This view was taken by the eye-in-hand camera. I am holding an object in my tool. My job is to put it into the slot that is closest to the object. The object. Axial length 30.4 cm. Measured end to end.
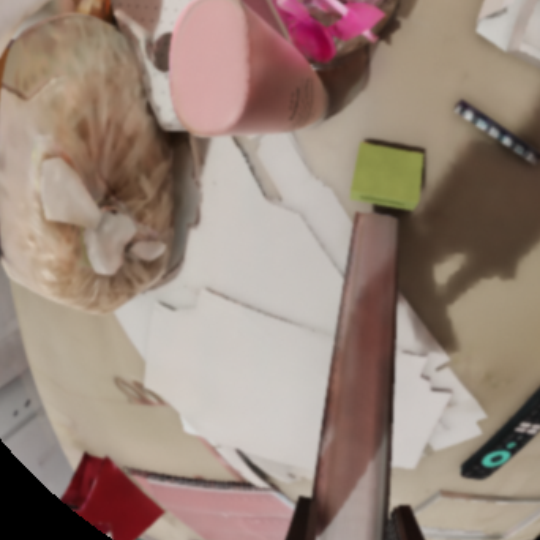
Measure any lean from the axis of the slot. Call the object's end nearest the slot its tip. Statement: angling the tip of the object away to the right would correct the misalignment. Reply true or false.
true

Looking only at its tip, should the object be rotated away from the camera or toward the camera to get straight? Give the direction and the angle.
Toward the camera, 27°

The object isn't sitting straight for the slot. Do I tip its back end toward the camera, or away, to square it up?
Away

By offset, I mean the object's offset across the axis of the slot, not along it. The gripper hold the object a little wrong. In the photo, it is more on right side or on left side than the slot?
Left side

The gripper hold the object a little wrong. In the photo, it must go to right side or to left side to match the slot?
Right side

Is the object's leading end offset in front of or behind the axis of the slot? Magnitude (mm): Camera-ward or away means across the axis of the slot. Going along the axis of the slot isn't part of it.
Hard to tell from this view: probably between 6 mm in front and 8 mm behind. I'd look again from closer, or from another side.

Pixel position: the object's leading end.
(377, 215)

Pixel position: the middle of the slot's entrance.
(383, 200)

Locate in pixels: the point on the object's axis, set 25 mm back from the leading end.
(375, 242)

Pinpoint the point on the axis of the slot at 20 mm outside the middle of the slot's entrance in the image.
(379, 228)

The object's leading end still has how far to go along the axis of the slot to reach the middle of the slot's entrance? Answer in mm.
10 mm

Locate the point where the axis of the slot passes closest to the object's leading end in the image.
(381, 214)

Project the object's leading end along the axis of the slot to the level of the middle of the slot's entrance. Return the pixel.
(379, 201)
